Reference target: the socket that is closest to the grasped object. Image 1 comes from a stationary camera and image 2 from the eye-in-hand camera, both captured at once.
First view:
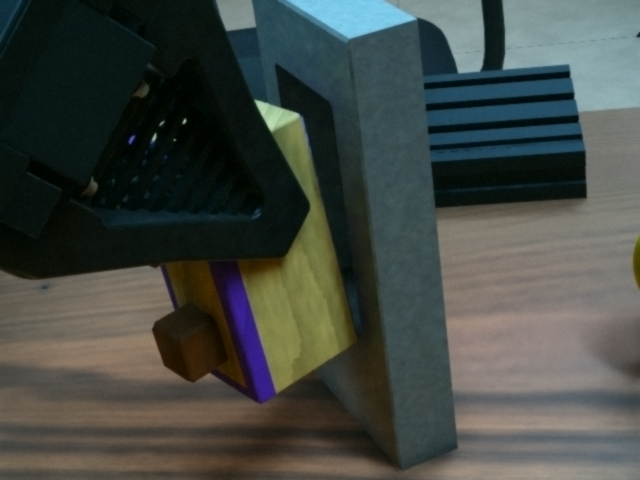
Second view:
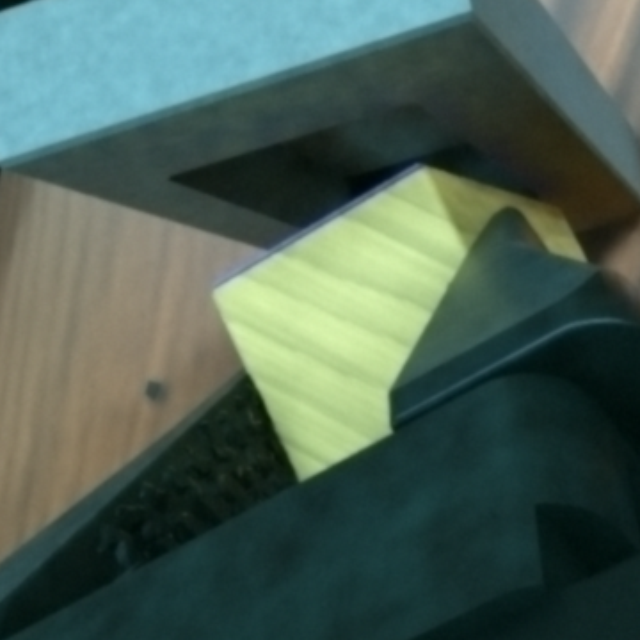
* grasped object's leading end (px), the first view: (294,216)
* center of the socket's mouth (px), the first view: (318,201)
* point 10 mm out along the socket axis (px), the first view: (282,214)
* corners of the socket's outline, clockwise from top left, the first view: (274,61), (331,102), (362,340), (308,284)
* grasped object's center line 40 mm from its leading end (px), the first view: (160,292)
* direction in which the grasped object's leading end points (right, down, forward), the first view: [0.77, -0.45, 0.46]
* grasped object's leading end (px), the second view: (407,238)
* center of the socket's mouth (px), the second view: (383,190)
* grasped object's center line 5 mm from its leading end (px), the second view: (422,269)
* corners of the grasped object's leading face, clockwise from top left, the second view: (203,286), (421,158), (558,202), (397,293)
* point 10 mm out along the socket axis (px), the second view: (397,257)
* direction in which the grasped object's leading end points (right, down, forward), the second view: [-0.45, -0.88, 0.15]
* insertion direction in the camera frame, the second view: [-0.22, -0.96, 0.18]
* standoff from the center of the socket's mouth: 7 mm
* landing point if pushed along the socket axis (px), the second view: (396,188)
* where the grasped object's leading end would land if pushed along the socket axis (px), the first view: (322,207)
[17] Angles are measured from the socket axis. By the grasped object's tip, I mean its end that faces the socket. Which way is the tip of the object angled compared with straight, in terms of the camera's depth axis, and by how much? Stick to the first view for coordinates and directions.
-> Away from the camera, 9.5°
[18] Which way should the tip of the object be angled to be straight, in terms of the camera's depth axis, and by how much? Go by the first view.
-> Toward the camera, 9.5°
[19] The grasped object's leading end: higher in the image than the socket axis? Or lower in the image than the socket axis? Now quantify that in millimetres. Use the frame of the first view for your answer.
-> lower, 2 mm
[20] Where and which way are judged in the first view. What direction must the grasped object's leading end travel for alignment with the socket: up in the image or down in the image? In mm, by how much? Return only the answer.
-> up, 2 mm
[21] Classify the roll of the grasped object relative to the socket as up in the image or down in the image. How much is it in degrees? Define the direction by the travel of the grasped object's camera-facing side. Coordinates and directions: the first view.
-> up, 3.2 deg
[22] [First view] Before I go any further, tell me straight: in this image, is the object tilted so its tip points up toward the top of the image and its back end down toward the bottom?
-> Yes
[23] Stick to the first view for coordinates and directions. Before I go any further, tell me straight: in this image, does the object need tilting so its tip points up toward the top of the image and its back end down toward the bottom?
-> No
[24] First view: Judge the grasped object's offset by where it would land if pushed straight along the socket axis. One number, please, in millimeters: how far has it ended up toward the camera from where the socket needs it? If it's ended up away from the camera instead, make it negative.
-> +1 mm
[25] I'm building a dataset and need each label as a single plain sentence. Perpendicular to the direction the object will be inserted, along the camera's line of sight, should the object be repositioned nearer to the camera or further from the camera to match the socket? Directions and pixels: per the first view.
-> It should be repositioned further from the camera.
